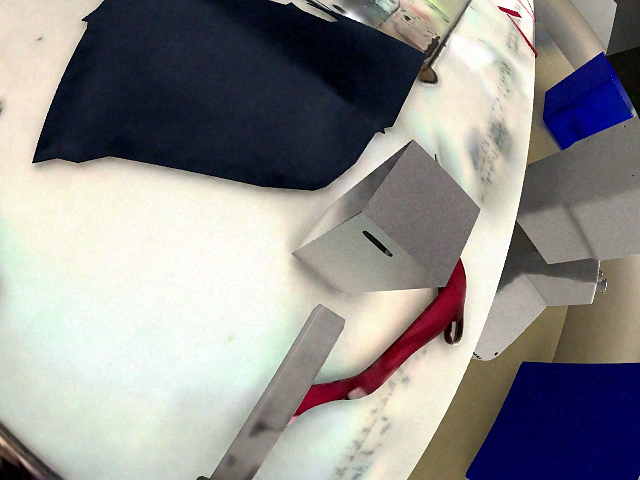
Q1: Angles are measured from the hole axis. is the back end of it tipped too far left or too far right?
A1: right
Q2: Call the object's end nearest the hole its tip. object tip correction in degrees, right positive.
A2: 5
